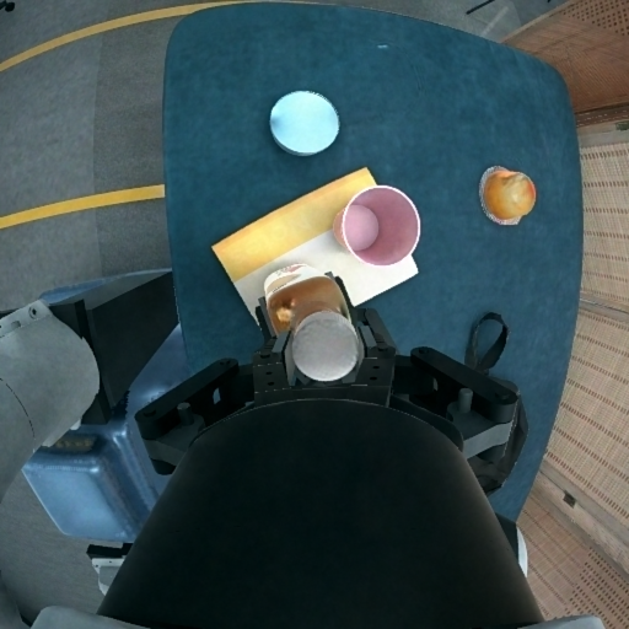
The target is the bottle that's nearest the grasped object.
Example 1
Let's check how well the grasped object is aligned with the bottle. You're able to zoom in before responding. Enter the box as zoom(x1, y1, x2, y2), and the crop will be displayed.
zoom(260, 300, 390, 430)
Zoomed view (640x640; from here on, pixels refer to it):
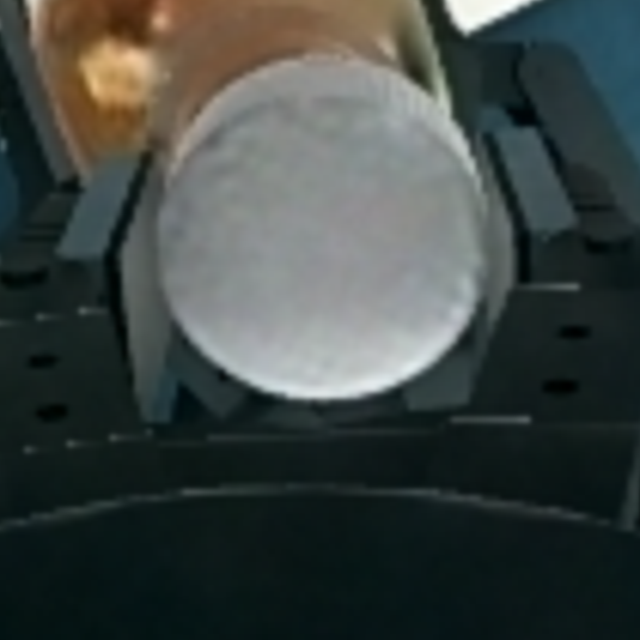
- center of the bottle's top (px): x=296, y=162
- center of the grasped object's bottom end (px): x=323, y=204
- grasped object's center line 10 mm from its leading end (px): x=323, y=233
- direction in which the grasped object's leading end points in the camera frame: [0.03, -0.27, 0.96]
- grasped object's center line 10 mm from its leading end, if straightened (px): x=341, y=231
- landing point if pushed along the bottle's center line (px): x=295, y=162
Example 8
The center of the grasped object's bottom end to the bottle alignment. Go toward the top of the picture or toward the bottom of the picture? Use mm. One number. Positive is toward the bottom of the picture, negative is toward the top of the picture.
0
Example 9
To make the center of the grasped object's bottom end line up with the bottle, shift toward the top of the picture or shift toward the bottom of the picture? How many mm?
0 mm
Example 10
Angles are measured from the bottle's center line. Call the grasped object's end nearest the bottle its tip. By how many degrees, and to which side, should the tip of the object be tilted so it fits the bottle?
12° to the left
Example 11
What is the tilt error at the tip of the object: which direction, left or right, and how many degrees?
Right, 12°
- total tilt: 12°
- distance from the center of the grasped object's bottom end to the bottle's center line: 0 mm
